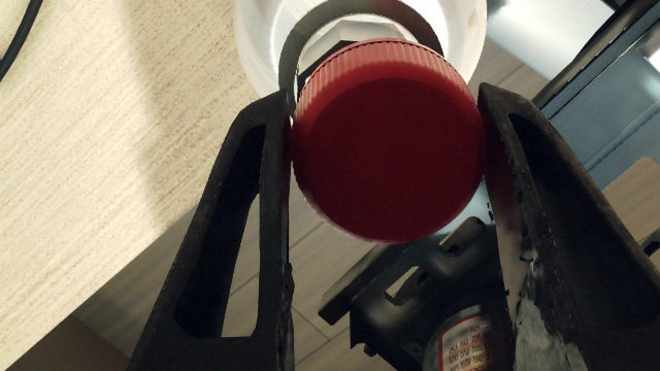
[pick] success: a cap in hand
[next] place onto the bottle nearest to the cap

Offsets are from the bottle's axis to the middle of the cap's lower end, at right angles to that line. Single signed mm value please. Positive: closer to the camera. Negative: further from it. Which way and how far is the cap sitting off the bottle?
-1
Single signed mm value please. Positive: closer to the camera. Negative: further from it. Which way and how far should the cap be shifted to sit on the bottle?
1
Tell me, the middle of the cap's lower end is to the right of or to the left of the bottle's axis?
right
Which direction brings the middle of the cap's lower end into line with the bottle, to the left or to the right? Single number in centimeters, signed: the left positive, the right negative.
0.3
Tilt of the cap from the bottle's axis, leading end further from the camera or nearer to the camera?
further
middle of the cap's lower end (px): [383, 126]
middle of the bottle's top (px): [363, 106]
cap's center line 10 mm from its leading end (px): [387, 146]
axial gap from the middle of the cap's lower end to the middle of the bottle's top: 0.7 cm
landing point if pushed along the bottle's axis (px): [382, 112]
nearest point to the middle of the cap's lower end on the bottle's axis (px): [363, 120]
